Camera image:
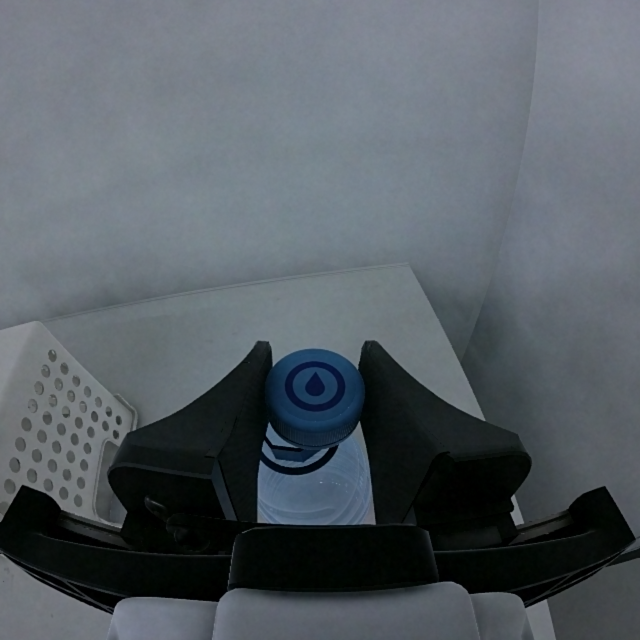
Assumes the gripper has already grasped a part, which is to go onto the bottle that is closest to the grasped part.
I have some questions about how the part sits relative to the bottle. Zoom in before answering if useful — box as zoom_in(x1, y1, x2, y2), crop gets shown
zoom_in(210, 320, 390, 500)
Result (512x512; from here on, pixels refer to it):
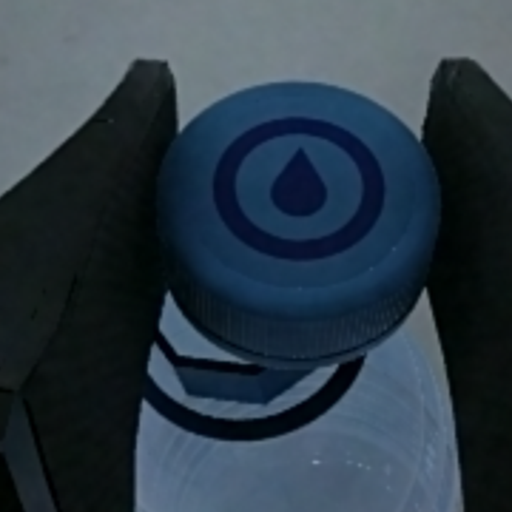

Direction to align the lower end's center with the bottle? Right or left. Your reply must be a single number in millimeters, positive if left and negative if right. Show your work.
Lower end at [295, 247], bottle at [231, 279]
Gap along the axis ≈ 3.3 mm
Pushed straight on, it lands at [297, 261]
Its miss has a component of 69.1 px right
Scale that way ≈ 8.39 px/mm
Offset = 69.1 / 8.39 = 8.2 mm
So: 8.2

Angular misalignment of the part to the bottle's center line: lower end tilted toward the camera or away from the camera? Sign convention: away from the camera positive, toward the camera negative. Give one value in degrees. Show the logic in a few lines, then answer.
Lower end at [295, 247]
10 mm back along its center line: [298, 202]
If it were straight, that would be at [287, 202]
The difference has a component of 2.1 px toward the camera
At about 7.74 px/mm, that's 2.1 / 7.74 = 0.3 mm
Its upper end leans asin(0.3 / 10) = 2° that way, so its lower end points away from the camera
So: 2

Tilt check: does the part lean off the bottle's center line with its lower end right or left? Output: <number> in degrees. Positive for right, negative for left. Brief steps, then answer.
Lower end at [295, 247]
10 mm back along its center line: [298, 202]
If it were straight, that would be at [287, 202]
The difference has a component of 9.9 px right
At about 9.25 px/mm, that's 9.9 / 9.25 = 1.1 mm
Its upper end leans asin(1.1 / 10) = 6° that way, so its lower end points left
So: -6
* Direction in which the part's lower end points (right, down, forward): [-0.04, 0.70, 0.71]
